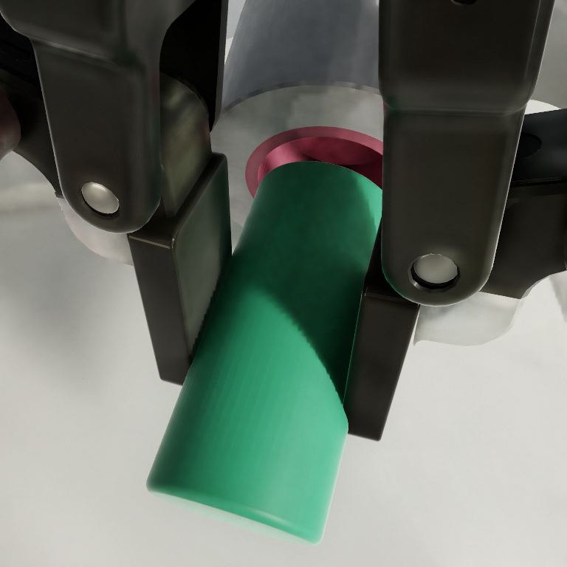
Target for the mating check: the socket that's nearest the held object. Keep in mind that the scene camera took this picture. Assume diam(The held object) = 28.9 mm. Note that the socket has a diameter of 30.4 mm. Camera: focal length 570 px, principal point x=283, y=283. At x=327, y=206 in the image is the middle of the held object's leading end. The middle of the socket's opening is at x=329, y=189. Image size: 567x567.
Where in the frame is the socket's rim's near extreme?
x=338, y=138
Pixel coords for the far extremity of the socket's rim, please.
x=323, y=229
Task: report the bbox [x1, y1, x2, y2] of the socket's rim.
[257, 136, 404, 231]
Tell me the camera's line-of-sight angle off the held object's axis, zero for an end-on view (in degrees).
55
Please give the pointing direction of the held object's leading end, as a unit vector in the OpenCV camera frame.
[0.28, -0.85, 0.44]
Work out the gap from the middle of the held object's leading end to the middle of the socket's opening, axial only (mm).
4
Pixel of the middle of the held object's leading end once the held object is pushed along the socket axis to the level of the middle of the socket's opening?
x=329, y=189
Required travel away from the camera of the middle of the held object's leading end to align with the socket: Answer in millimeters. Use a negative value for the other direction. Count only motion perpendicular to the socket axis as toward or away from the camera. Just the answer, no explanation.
0
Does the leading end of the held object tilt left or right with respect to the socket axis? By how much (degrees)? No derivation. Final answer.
6 degrees right
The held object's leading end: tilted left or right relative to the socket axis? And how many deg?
6 degrees right
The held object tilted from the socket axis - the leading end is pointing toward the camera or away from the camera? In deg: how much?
1 degree toward
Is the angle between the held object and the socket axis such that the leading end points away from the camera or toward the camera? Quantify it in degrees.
1 degree toward
